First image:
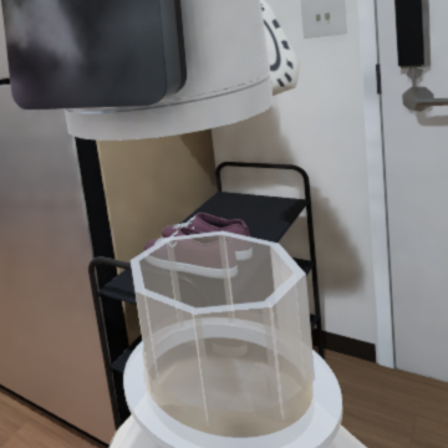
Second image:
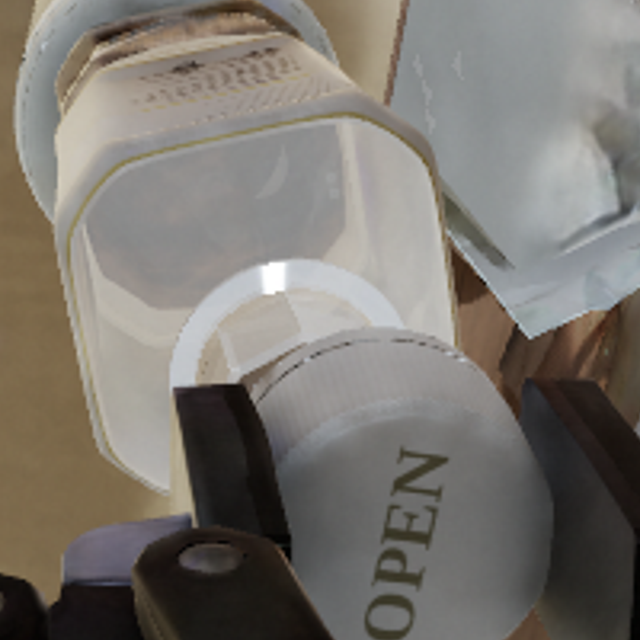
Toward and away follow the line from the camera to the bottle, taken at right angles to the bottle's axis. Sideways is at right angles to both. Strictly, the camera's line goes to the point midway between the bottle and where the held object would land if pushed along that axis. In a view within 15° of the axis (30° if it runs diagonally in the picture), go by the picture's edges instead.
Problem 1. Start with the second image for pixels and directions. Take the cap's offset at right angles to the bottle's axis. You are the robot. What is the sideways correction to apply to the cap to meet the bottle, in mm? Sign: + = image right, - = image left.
-4.3 mm

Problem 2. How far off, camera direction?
3.6 mm too close to the camera.

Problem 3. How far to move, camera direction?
3.6 mm away from the camera.

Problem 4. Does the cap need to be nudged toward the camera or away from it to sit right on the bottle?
Away from it
